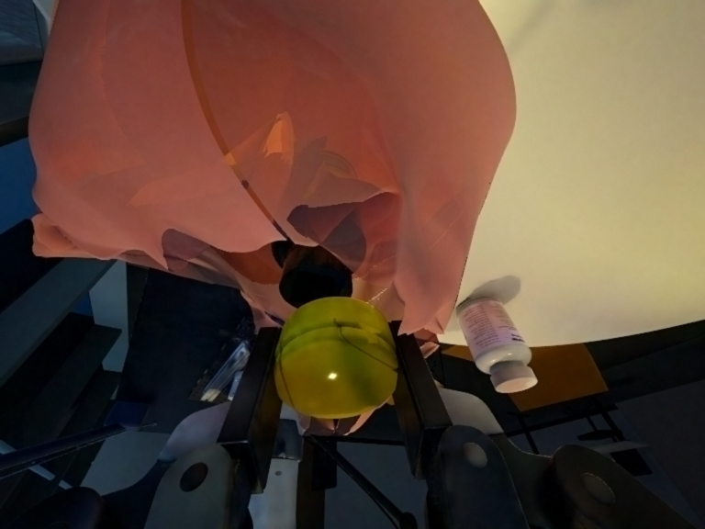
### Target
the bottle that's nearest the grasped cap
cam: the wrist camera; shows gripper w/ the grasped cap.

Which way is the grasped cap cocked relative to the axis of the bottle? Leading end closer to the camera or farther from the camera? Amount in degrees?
farther, 15°

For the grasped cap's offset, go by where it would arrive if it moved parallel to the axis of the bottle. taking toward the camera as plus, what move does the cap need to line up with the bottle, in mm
-3.7 mm

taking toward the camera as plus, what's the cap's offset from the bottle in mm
+3.7 mm
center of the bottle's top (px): (316, 290)
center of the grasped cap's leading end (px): (336, 340)
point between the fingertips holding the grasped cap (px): (336, 343)
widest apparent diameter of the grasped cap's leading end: 110 px
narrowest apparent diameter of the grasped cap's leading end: 80 px
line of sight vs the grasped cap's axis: 46°
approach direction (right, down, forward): [-0.05, -0.69, 0.72]
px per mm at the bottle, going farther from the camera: 1.5
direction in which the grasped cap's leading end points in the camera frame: [-0.06, -0.49, 0.87]
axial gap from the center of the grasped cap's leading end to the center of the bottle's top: 26.5 mm
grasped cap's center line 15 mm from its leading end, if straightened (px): (336, 384)
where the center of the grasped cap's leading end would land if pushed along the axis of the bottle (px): (336, 285)
